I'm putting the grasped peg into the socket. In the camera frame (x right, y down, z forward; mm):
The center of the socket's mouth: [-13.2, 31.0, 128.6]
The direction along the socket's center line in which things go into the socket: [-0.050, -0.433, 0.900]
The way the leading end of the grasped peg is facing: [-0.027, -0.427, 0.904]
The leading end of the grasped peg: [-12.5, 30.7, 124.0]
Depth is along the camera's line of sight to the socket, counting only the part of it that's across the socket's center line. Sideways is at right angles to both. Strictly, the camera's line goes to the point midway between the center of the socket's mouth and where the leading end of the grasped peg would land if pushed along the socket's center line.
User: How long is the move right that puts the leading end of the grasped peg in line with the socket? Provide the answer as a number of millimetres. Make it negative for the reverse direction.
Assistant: -0.2
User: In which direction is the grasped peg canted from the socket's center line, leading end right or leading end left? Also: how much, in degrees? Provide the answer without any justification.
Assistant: 1 degree right
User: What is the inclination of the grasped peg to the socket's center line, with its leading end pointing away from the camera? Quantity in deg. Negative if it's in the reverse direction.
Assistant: 0
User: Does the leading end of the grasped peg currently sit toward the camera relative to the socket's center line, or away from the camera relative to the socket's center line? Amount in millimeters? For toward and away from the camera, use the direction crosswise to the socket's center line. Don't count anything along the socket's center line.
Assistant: 2.3 mm toward
